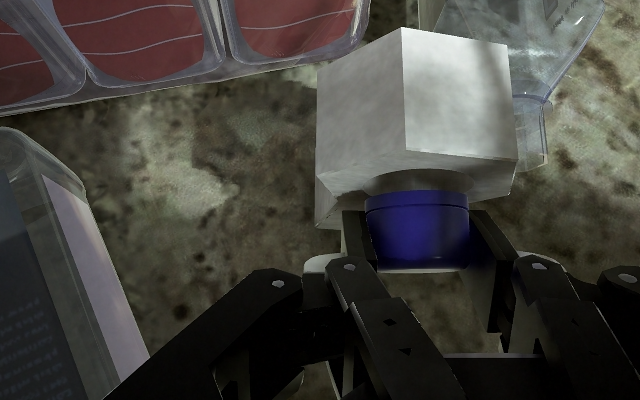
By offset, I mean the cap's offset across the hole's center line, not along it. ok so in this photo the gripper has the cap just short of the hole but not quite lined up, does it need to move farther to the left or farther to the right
farther to the right
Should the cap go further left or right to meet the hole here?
right
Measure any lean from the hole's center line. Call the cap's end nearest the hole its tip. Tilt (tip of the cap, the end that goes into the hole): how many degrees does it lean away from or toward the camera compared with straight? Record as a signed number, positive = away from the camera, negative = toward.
-5.3°
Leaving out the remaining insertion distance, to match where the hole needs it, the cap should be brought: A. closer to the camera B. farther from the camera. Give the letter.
A
